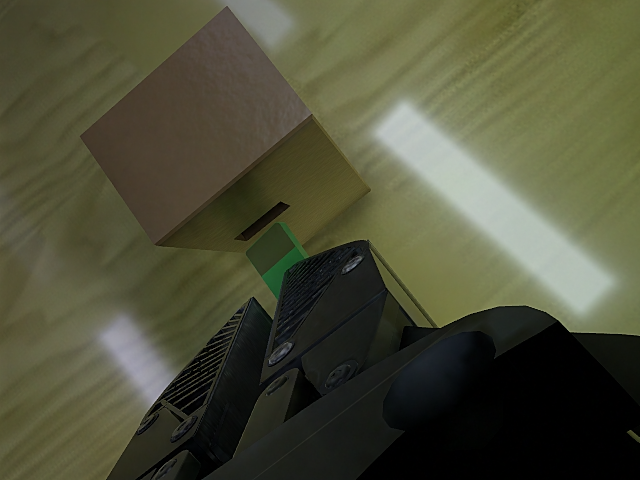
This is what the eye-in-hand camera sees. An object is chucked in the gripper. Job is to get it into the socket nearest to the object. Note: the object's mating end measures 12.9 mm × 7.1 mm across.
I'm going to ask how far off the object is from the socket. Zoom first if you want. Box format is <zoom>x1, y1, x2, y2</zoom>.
<zoom>210, 180, 330, 300</zoom>
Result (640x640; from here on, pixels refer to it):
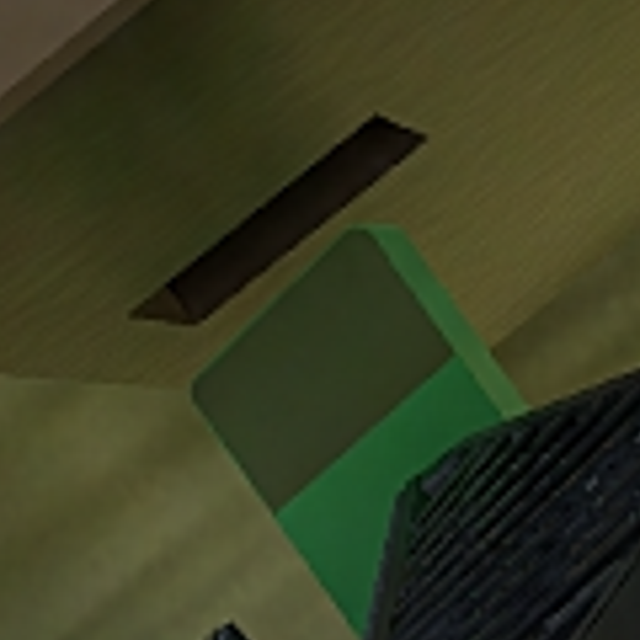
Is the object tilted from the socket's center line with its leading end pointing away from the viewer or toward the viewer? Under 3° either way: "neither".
toward
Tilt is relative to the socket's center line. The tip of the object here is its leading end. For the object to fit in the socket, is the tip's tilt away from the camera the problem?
No
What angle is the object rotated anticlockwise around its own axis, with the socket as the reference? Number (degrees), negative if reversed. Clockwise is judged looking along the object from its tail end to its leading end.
1
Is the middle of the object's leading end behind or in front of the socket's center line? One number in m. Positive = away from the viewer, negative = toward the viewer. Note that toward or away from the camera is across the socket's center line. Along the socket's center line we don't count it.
0.000
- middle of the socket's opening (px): [282, 224]
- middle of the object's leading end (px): [286, 284]
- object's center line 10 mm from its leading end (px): [396, 440]
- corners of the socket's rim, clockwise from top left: [124, 316], [375, 113], [430, 138], [196, 326]
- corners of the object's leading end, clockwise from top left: [176, 355], [361, 216], [392, 215], [215, 348]
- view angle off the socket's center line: 75°
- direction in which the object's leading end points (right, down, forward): [-0.58, -0.81, 0.06]
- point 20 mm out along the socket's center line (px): [505, 528]
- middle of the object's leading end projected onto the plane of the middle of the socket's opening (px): [255, 242]
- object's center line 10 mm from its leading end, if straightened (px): [397, 436]
